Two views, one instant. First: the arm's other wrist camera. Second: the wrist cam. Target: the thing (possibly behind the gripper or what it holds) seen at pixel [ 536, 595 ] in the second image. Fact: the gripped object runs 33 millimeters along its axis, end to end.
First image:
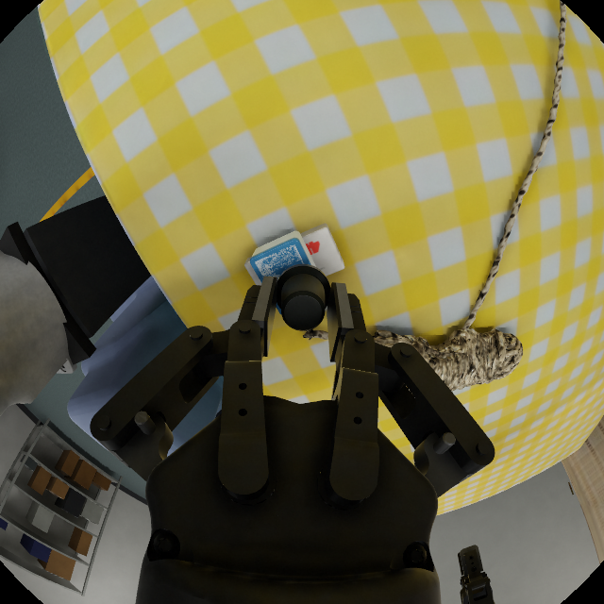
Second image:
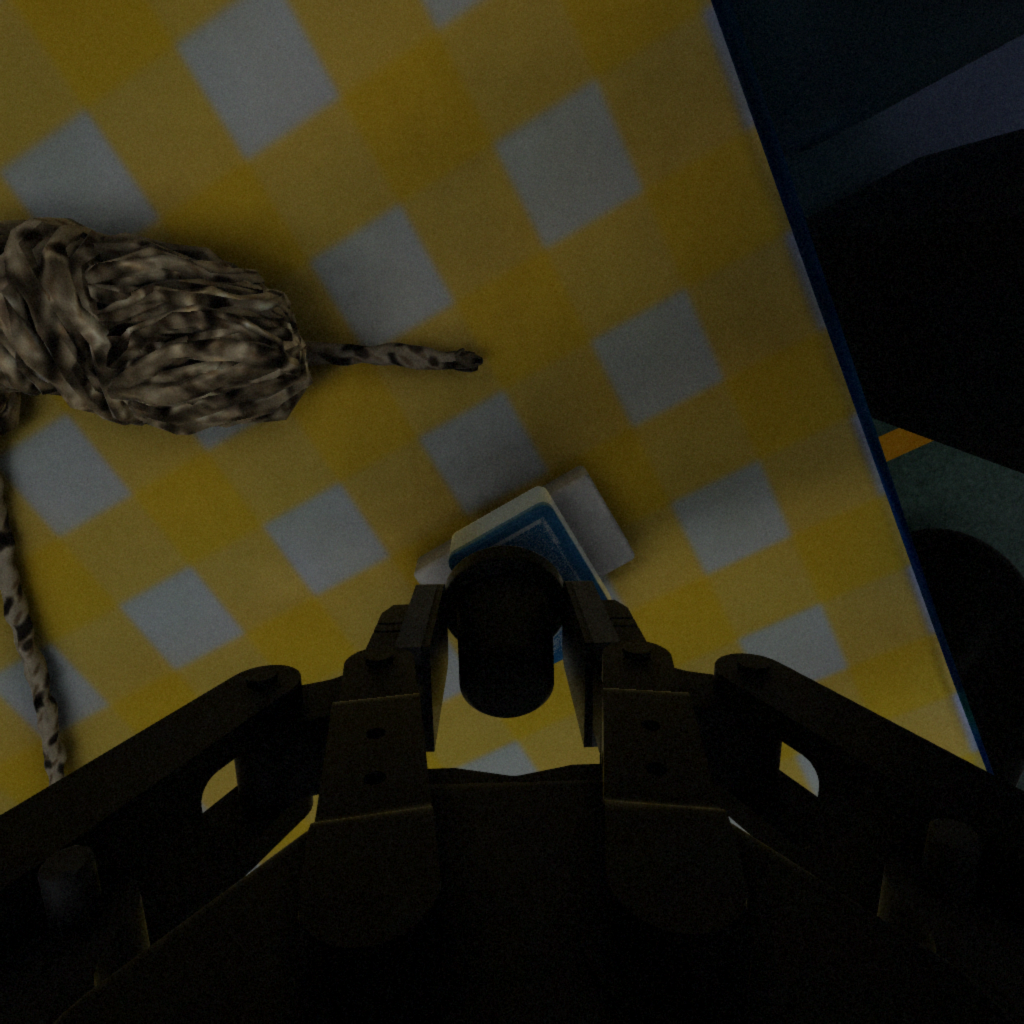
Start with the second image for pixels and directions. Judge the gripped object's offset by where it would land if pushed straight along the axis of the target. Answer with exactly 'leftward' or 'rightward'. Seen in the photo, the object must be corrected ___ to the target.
rightward

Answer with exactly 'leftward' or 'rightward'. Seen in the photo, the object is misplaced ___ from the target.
leftward

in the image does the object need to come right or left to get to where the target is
right

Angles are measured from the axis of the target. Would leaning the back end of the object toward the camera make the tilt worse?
No

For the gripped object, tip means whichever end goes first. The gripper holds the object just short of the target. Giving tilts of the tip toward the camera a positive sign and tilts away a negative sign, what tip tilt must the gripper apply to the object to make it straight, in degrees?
-10°

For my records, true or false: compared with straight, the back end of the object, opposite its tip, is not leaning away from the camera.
False

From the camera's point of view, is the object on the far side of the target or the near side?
The near side

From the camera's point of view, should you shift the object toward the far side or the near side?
The far side
